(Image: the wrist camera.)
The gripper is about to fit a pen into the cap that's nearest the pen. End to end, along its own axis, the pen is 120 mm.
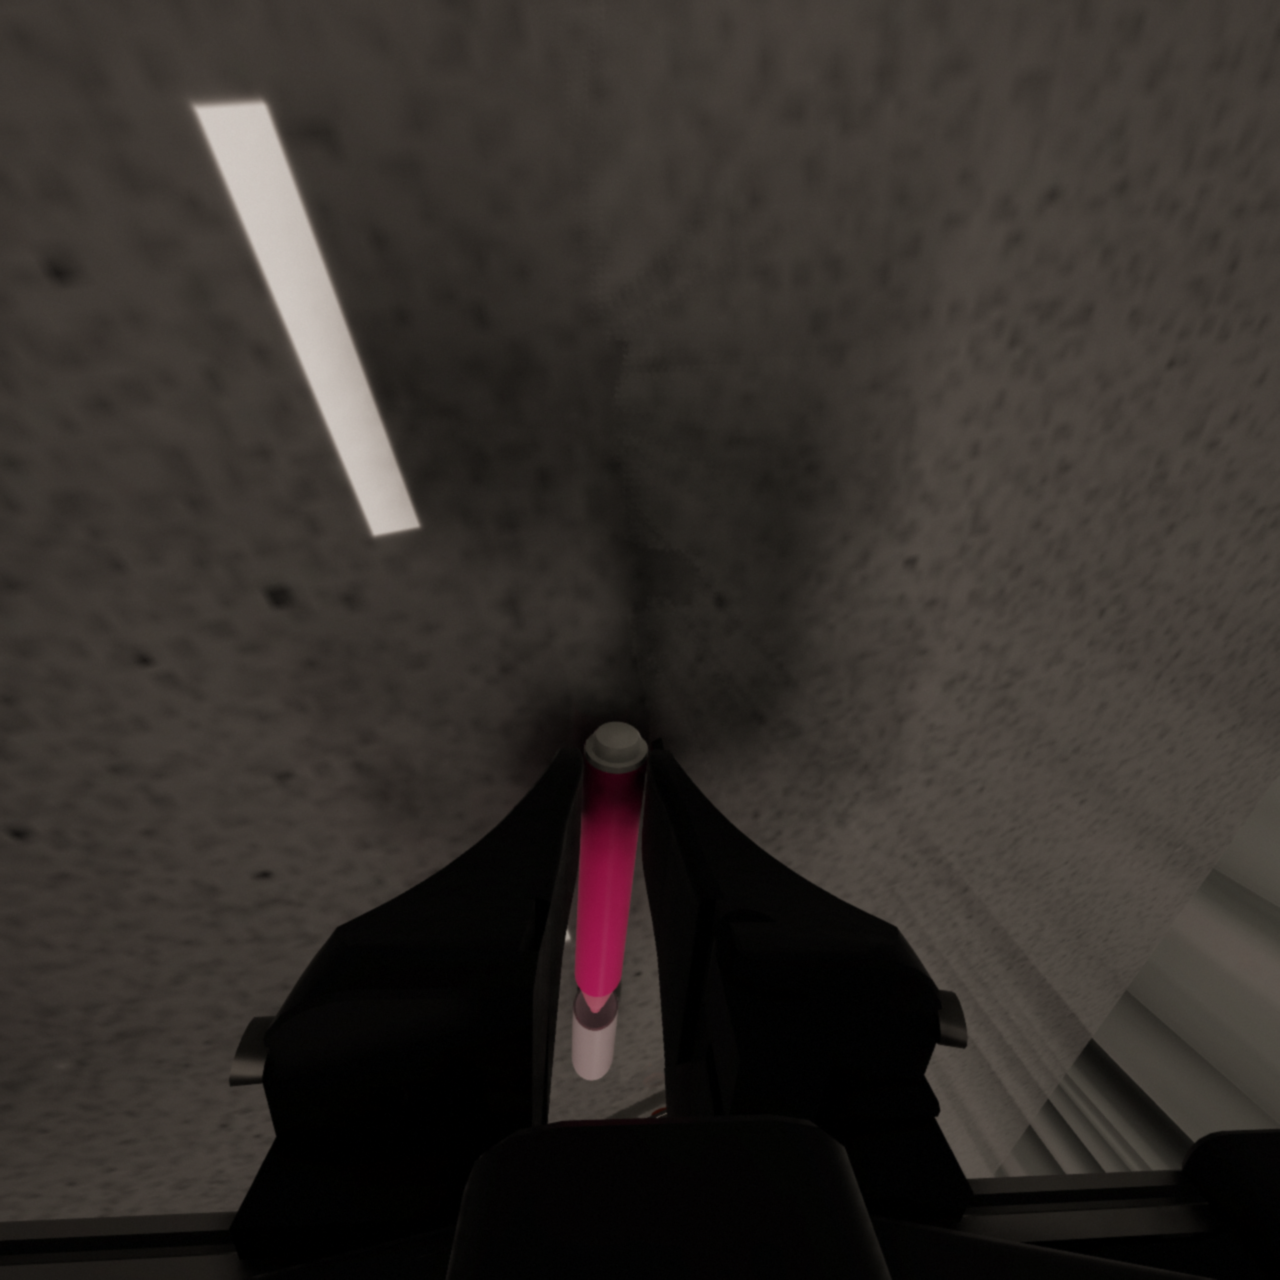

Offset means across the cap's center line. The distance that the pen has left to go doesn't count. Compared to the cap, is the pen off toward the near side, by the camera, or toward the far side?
Toward the near side, 2.0 mm.
